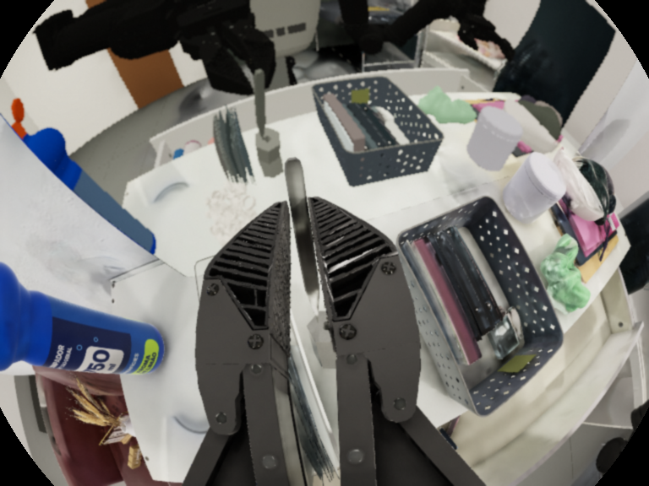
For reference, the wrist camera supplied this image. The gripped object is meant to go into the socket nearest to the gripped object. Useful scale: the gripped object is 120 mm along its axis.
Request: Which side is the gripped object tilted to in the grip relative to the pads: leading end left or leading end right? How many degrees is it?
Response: 1° left
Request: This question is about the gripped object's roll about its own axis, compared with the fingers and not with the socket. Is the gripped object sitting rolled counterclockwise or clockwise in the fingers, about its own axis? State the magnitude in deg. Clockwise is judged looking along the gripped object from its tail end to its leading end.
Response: Can't tell exactly from this view: probably between 23° clockwise and 11° counterclockwise. A closer look or another angle would help.
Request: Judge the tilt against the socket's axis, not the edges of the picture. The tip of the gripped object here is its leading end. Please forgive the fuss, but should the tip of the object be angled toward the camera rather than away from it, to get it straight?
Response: Yes
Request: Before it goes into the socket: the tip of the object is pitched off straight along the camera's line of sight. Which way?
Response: Away from the lens
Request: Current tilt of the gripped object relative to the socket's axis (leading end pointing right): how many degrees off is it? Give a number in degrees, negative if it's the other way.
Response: -1
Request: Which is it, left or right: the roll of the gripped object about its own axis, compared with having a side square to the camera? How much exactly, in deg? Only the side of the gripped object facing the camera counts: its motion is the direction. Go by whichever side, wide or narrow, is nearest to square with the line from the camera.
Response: Can't tell exactly from this view: somewhere between 23° left and 11° right. I'd look again from closer, or from another side.
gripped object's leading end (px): (317,319)
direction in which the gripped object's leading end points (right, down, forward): [0.08, 0.79, 0.61]
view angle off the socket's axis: 35°
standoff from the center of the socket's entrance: 9 mm
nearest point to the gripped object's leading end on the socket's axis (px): (327,318)
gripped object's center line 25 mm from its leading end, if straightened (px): (313,297)
